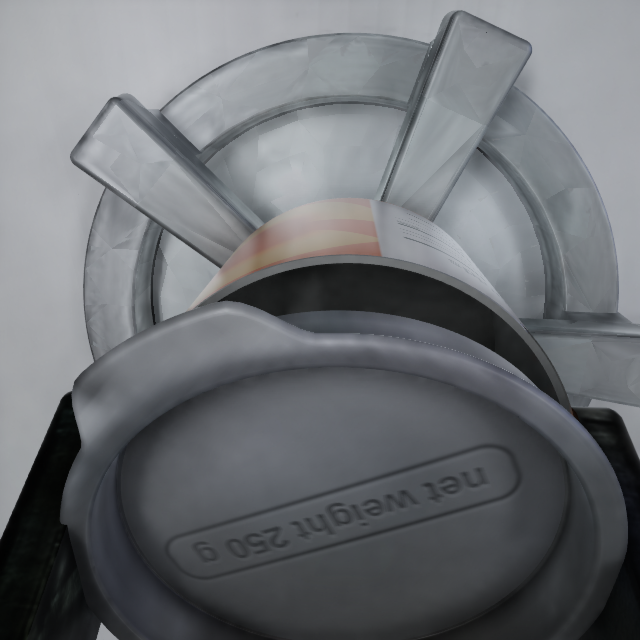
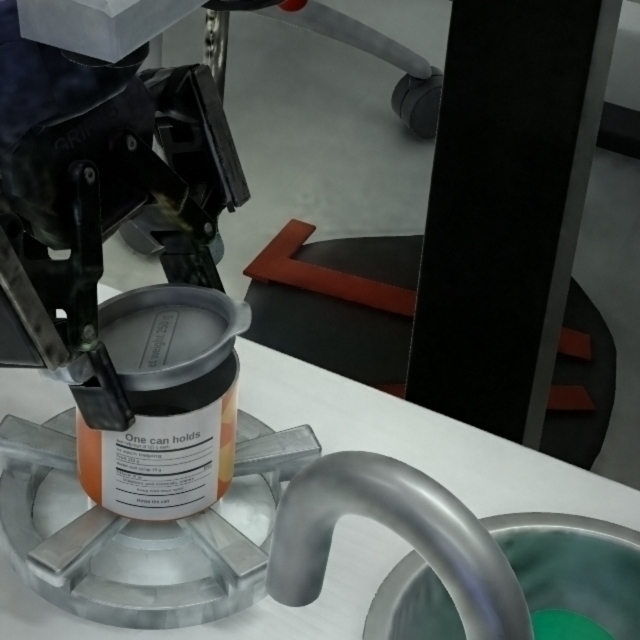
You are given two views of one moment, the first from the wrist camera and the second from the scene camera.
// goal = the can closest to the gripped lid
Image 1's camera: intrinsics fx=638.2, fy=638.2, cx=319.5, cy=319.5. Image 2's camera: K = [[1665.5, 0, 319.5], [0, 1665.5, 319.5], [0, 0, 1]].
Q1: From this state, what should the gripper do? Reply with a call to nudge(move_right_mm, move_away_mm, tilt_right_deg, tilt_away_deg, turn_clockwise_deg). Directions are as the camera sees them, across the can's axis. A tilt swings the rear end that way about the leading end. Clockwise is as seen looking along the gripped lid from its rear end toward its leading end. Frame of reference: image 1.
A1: nudge(1.0, -0.2, 0, -13, 0)
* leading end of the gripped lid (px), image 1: (339, 508)
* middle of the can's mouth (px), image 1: (347, 474)
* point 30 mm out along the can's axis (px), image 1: (346, 639)
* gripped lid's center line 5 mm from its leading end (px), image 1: (339, 539)
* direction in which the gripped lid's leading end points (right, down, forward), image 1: [0.04, -0.52, 0.86]
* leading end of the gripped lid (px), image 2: (159, 346)
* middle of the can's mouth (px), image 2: (157, 364)
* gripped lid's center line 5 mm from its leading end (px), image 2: (157, 336)
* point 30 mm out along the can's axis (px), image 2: (159, 303)
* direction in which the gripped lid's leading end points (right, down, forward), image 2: [0.13, 0.85, 0.52]
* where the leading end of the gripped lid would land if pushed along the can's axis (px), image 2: (158, 363)
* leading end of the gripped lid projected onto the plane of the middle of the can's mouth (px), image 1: (340, 475)

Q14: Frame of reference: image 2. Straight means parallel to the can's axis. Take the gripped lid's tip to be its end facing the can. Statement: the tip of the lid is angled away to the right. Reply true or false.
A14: true
